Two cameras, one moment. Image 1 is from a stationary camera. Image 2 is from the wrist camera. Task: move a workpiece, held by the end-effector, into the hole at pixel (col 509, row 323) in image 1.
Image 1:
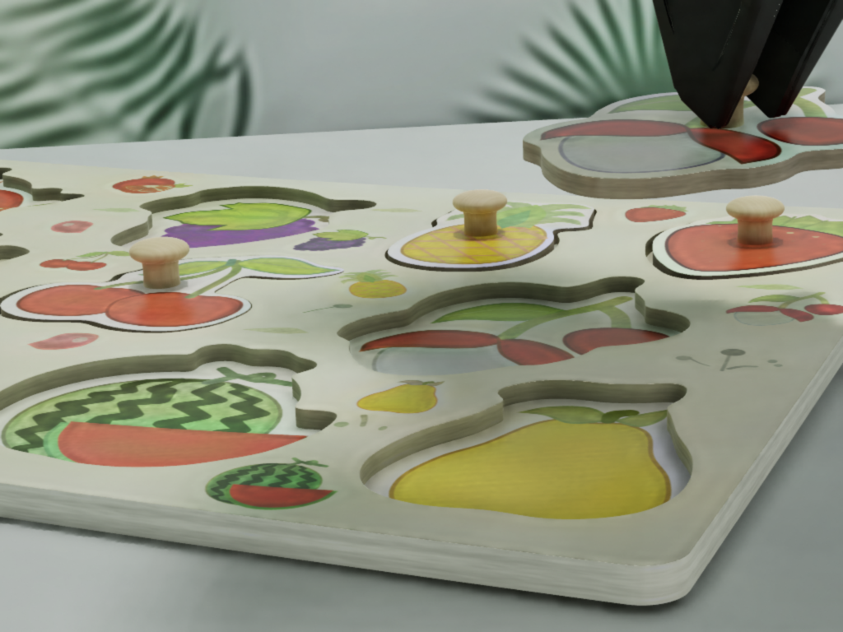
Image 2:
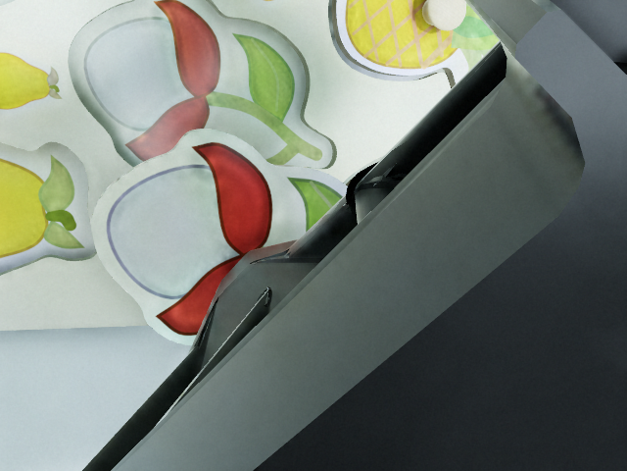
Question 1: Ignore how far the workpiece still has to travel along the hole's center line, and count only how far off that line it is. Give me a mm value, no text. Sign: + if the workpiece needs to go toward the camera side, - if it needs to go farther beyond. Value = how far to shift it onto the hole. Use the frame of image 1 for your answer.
-7.4
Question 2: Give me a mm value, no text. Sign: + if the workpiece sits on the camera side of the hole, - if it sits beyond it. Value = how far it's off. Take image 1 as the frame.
7.4
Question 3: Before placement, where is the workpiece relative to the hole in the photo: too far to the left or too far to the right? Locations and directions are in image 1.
It's too far to the right.
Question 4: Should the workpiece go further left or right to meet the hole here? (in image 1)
left
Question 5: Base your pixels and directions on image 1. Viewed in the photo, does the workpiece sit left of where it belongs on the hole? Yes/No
No
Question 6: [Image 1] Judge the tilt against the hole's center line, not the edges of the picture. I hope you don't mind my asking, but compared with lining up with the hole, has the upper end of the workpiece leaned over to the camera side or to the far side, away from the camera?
Camera side
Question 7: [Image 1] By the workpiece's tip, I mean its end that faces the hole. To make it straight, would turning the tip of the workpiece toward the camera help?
Yes
